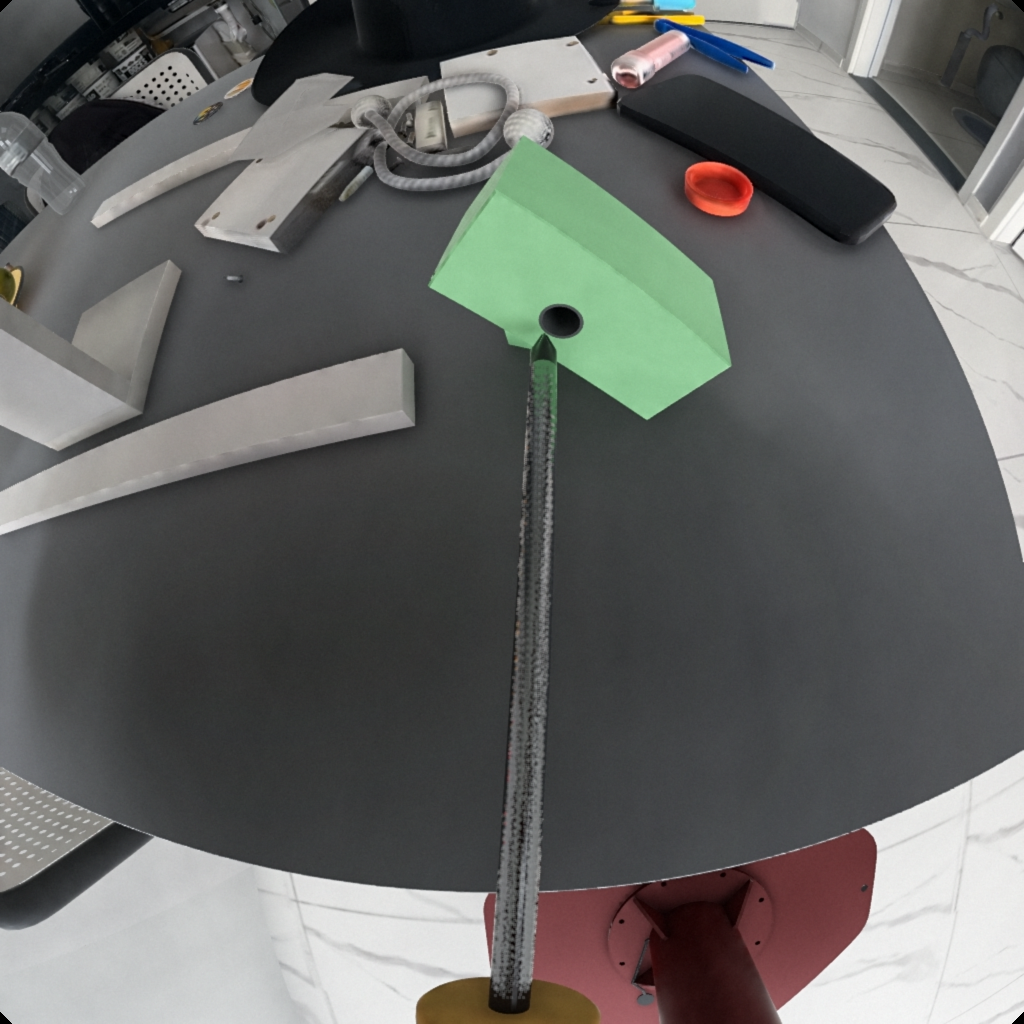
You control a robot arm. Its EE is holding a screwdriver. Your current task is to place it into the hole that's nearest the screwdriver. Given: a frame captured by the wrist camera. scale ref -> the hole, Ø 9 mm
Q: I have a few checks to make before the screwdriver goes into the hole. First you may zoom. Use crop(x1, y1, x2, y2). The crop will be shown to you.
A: crop(460, 270, 630, 440)
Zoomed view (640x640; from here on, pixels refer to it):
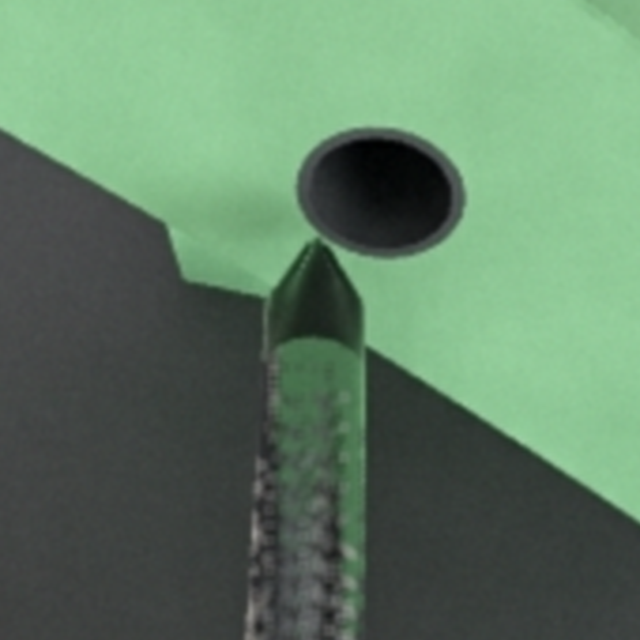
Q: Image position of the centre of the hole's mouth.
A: (380, 194)
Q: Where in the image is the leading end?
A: (317, 245)
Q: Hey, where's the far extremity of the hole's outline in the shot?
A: (370, 247)
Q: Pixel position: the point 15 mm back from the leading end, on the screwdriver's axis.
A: (311, 411)
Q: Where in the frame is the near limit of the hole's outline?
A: (390, 138)
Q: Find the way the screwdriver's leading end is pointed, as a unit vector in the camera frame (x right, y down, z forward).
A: [0.06, -0.86, 0.50]
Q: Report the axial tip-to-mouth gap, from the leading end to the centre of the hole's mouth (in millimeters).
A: 3
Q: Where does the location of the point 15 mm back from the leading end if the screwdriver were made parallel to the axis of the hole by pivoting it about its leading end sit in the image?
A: (287, 410)
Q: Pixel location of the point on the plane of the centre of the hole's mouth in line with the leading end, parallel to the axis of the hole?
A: (322, 218)
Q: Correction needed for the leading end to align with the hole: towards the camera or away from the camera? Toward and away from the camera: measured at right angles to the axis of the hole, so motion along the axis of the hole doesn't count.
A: Towards
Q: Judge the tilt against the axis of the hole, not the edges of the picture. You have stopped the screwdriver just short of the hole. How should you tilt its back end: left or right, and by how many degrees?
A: Left, 5°
